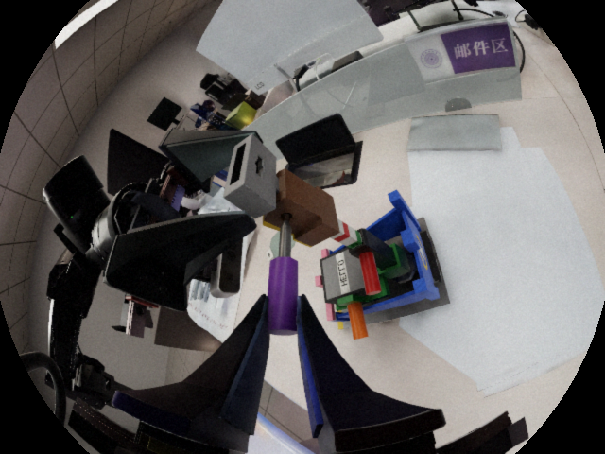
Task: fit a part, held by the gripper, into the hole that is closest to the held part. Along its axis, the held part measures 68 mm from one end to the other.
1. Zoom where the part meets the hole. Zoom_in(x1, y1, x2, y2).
zoom_in(250, 190, 350, 290)
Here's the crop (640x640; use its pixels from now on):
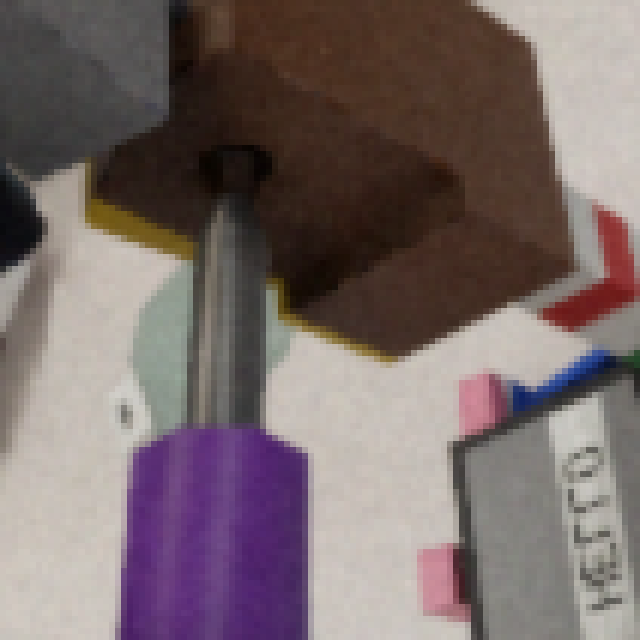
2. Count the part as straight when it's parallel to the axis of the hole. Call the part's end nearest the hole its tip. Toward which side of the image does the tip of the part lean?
Right
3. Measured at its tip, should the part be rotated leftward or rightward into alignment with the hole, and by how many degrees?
Leftward, 4°
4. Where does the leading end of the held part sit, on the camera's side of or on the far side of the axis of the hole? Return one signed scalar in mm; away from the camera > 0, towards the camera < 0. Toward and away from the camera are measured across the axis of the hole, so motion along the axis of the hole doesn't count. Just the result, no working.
3
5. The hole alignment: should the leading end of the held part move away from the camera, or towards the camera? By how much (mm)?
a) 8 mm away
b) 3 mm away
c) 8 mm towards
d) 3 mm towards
d
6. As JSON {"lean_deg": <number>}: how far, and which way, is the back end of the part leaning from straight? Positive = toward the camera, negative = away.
{"lean_deg": 7}
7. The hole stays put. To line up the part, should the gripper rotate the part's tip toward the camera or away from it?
Rotate the tip 7° toward the camera.
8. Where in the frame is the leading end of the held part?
(234, 202)
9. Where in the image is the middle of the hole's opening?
(235, 172)
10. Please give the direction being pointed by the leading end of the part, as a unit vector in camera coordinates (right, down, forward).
[-0.01, -0.78, 0.63]
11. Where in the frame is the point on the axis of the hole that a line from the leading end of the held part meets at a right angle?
(235, 182)
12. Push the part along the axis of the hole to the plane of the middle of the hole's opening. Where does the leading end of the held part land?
(233, 192)
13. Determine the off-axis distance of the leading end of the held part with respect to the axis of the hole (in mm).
3
